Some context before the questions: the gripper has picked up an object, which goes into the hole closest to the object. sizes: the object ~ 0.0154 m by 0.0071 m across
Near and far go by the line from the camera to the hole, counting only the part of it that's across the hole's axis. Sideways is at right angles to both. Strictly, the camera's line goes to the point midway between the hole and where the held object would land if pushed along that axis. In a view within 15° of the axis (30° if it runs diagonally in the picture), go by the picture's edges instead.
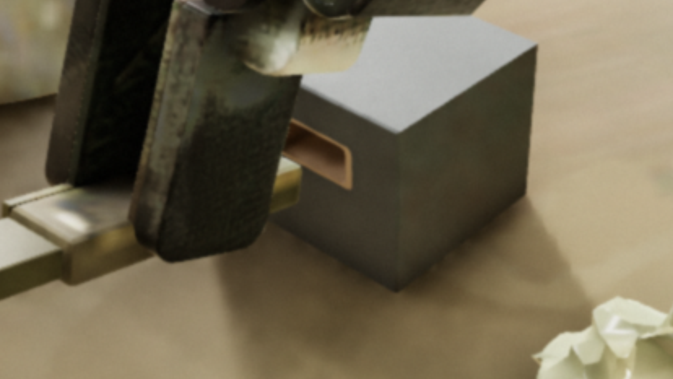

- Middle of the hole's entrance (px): [311, 149]
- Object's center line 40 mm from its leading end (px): [59, 236]
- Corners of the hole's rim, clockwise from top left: [277, 113], [345, 148], [345, 185], [279, 149]
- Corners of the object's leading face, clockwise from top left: [237, 131], [305, 163], [301, 204], [234, 171]
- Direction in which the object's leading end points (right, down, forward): [0.58, -0.21, 0.79]
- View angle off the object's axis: 48.3°
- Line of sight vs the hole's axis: 54.6°
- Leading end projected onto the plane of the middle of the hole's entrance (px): [329, 130]

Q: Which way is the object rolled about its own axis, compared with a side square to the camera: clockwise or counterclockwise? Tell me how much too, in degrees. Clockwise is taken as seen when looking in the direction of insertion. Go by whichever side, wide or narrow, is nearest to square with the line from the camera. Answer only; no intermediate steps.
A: Clockwise, 33.2°

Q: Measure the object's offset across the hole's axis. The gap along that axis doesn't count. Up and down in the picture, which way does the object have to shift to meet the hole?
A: Down

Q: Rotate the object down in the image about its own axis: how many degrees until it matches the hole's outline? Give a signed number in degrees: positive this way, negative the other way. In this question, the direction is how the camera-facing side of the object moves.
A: +3.0

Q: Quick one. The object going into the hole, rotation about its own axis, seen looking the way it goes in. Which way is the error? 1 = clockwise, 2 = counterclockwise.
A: 2

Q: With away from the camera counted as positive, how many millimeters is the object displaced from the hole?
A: -7.2 mm

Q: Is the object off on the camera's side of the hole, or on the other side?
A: the camera's side

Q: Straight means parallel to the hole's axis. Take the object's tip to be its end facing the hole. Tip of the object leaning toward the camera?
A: No

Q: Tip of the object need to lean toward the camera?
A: Yes

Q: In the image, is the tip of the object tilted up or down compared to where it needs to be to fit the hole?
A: down

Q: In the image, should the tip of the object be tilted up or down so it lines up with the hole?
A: up
